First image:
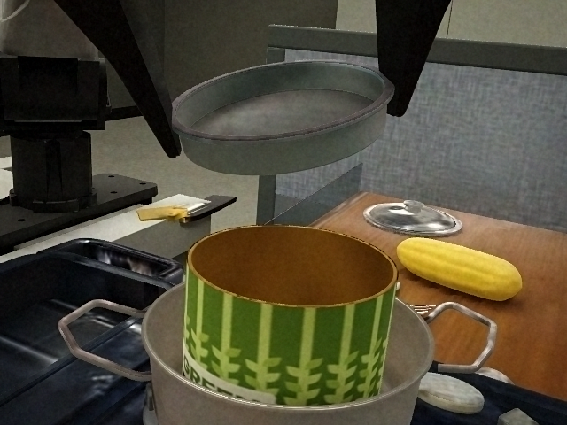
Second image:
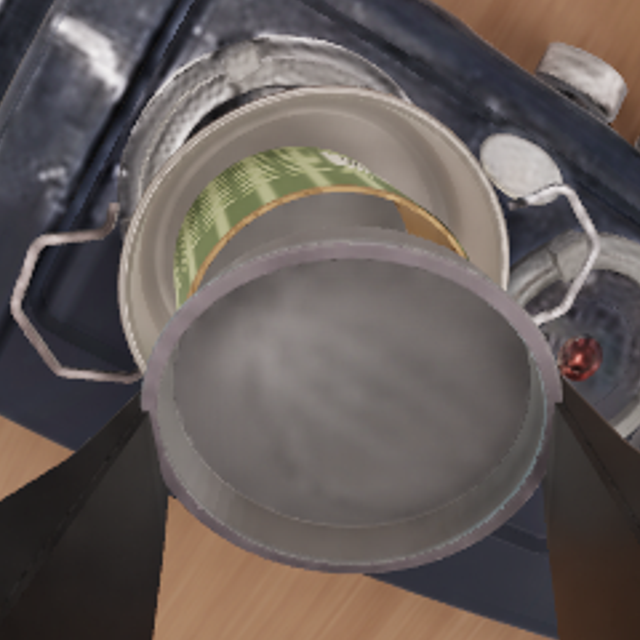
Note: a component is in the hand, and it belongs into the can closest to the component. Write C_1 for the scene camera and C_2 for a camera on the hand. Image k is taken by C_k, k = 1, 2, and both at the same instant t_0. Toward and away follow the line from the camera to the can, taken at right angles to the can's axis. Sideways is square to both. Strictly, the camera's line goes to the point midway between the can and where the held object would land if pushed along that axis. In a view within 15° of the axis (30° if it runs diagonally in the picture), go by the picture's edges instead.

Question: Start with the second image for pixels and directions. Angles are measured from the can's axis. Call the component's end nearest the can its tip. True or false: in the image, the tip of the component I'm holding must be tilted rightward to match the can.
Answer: False
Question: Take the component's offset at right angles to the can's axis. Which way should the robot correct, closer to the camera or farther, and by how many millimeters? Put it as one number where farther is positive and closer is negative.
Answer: +7 mm
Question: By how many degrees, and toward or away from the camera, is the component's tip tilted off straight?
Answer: 4.7 degrees, toward the camera.
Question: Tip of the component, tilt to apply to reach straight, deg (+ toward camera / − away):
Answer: -4.7°
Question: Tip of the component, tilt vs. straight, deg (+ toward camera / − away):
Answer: 4.7°
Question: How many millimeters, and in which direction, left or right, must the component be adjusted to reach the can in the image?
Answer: 2 mm, right
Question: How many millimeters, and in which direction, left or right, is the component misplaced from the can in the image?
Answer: 2 mm, left
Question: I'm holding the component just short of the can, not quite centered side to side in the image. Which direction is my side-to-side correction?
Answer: Rightward.
